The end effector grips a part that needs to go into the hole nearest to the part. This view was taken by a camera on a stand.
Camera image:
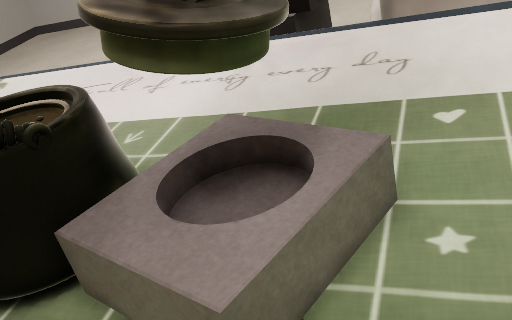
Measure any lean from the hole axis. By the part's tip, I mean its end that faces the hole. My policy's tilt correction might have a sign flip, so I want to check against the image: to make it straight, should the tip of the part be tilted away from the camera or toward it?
The tip should be tilted toward the camera.

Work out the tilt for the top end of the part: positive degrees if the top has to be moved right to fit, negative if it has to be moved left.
-14°

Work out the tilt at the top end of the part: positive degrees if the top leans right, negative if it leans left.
+14°

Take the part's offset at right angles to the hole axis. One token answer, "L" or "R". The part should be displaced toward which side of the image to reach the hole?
R

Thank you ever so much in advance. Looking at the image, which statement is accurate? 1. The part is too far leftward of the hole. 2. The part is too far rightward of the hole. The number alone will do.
1

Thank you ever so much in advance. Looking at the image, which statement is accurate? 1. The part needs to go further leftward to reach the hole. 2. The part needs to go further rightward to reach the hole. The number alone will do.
2

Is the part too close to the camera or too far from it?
Too close
